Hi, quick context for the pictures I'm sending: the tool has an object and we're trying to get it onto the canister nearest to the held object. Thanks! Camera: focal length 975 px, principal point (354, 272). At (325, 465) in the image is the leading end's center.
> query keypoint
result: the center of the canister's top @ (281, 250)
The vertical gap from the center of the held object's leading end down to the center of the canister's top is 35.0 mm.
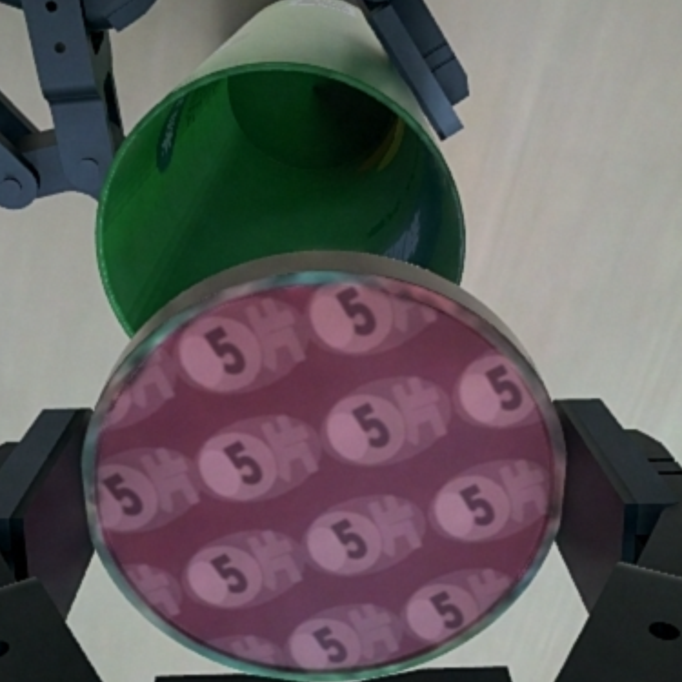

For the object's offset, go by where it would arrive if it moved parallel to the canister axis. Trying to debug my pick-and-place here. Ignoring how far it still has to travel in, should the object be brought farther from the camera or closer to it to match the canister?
Closer
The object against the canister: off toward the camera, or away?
away
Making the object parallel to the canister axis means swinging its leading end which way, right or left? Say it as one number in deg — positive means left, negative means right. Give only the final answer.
-1
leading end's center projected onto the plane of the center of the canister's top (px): (326, 368)
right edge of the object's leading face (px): (552, 477)
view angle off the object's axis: 33°
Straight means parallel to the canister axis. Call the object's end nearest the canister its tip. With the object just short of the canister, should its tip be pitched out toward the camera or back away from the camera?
Back away from the camera
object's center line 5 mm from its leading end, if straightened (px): (325, 483)
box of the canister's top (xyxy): [93, 63, 466, 416]
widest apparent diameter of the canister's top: 375 px
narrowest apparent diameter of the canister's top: 351 px
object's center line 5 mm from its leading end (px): (325, 484)
